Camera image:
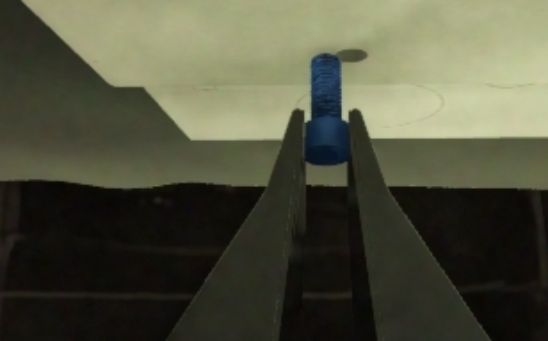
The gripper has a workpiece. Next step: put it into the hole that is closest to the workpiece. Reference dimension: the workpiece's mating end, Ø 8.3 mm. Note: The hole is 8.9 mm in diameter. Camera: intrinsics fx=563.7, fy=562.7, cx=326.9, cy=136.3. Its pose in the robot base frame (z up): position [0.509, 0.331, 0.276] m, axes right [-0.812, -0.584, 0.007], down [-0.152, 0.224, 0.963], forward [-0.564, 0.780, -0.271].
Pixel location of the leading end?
(325, 62)
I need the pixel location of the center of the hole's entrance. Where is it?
(351, 56)
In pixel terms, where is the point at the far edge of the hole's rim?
(351, 62)
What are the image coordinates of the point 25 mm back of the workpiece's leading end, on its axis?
(327, 143)
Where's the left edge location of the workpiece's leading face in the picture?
(310, 62)
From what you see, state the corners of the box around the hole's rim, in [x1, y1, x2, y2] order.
[335, 49, 367, 62]
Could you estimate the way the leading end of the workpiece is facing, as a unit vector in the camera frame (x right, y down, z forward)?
[-0.02, -0.89, 0.46]
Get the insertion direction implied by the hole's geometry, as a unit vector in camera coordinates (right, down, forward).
[-0.01, -0.96, 0.27]
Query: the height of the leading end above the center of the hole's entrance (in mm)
2 mm
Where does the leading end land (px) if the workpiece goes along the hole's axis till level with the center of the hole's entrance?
(325, 54)
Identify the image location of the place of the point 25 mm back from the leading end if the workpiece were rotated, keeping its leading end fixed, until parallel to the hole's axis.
(326, 150)
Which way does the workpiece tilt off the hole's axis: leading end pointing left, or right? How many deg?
Left, 1°
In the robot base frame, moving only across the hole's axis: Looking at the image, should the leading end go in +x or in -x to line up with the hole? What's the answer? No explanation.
-x
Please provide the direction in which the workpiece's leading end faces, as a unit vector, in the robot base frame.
[-0.11, 0.17, -0.98]
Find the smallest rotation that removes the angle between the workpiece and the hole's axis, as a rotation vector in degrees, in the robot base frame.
[-10, -6, 0]
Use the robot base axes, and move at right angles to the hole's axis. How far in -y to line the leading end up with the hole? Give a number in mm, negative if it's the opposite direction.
3
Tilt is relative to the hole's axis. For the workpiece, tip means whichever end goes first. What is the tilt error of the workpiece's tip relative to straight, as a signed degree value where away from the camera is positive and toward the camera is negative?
+12°
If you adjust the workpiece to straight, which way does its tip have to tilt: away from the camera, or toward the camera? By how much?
Toward the camera, 12 degrees
